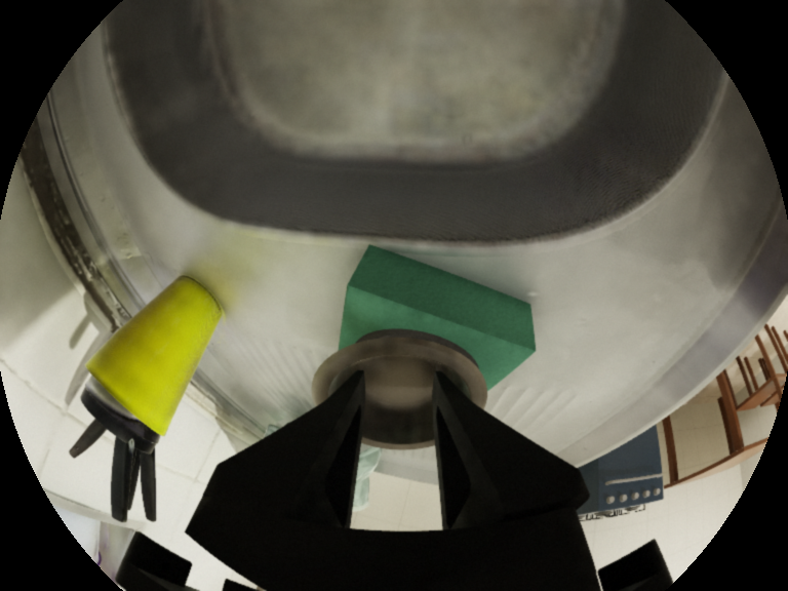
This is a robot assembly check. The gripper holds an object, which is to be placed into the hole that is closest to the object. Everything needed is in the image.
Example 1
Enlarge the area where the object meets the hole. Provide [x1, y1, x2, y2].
[280, 210, 500, 430]
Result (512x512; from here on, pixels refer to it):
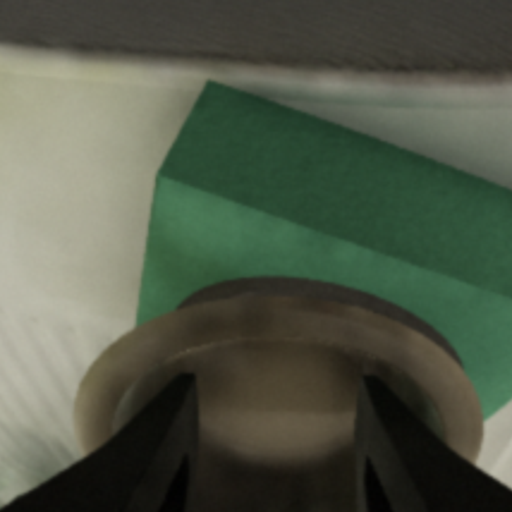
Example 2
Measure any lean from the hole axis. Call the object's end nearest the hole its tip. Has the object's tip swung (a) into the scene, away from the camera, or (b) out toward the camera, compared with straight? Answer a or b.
a
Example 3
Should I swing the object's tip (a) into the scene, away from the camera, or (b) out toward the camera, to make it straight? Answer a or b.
b
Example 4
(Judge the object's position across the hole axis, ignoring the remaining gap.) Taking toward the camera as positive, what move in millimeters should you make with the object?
-8.6 mm
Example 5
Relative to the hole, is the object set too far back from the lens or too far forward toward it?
Too far forward toward the lens, 8.6 mm.
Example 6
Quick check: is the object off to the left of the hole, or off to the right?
It's off to the left.
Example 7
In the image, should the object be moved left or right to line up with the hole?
Right
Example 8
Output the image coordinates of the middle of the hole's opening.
(313, 372)
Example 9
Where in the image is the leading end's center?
(279, 388)
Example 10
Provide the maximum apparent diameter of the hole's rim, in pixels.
264 px
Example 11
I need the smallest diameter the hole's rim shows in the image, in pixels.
133 px
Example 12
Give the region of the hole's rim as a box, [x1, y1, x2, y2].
[186, 290, 446, 432]
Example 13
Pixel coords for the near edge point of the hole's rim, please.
(334, 297)
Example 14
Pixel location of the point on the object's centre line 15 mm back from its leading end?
(277, 450)
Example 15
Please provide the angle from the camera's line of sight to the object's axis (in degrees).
46 degrees
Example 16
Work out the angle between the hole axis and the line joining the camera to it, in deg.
61 degrees
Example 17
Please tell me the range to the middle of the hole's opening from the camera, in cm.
13.4 cm
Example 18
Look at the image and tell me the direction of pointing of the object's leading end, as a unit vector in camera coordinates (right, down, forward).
[0.05, -0.48, 0.88]
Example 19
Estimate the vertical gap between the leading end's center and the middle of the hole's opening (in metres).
0.0099 m
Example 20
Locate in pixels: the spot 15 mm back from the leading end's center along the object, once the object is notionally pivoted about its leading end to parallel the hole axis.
(259, 460)
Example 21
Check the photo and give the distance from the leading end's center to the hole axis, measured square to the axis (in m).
0.0102 m
